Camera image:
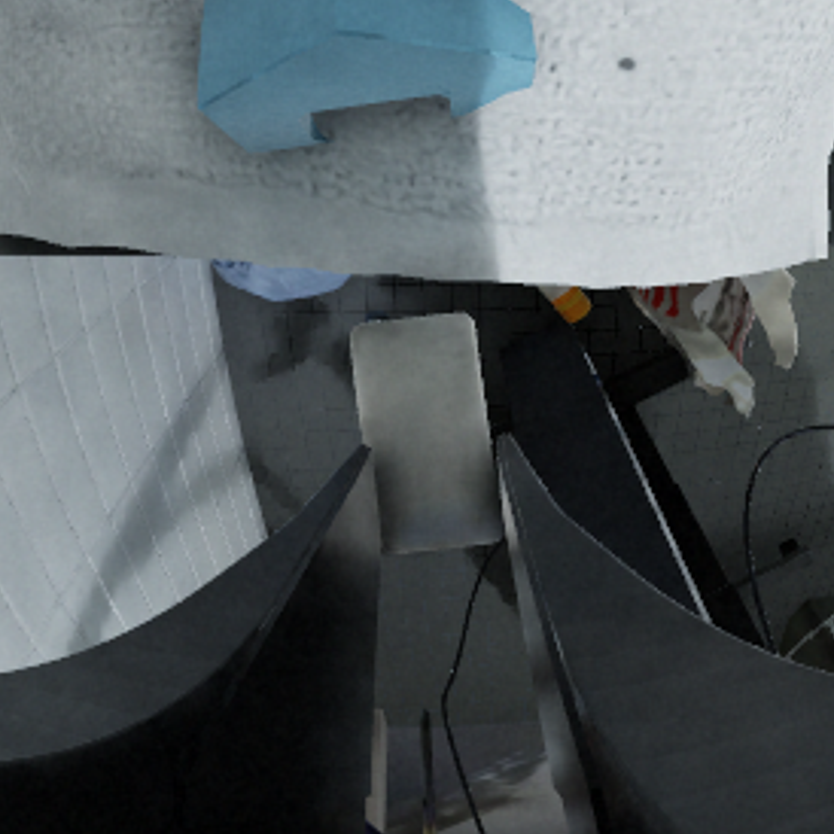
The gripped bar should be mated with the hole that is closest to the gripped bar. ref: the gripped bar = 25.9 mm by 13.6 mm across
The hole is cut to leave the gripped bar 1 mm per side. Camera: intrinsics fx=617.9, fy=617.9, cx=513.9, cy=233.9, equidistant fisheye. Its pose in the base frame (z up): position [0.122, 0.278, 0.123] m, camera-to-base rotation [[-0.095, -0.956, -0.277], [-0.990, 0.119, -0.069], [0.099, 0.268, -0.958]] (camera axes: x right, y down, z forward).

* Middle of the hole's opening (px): (376, 119)
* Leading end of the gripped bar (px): (411, 319)
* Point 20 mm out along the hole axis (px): (385, 224)
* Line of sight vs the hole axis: 68°
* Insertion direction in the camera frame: [-0.13, -0.98, 0.18]
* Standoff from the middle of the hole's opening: 35.9 mm
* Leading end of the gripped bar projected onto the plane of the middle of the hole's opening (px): (395, 155)
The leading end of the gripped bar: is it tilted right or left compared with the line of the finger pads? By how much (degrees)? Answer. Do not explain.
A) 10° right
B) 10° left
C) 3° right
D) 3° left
D
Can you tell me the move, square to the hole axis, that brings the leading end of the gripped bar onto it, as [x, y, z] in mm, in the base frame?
[9.7, 0.5, 19.4]
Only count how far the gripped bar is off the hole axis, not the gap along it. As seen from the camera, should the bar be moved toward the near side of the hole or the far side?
near
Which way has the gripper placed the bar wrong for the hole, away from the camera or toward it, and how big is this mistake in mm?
Away from the camera, 21.5 mm.
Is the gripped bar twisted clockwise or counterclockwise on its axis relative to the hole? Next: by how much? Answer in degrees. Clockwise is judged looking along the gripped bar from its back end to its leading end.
Clockwise, 1°
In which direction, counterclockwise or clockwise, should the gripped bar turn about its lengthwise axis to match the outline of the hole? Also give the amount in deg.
Counterclockwise, 1°
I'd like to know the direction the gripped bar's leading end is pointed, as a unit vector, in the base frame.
[0.87, 0.01, -0.49]
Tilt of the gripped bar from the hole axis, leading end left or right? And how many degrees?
Left, 1°
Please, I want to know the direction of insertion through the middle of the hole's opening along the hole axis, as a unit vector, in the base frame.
[0.90, 0.00, -0.44]
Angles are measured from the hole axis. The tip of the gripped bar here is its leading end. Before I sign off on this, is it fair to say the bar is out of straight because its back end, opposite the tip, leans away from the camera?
No
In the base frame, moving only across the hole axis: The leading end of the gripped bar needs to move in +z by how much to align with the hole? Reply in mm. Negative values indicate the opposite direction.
19.4
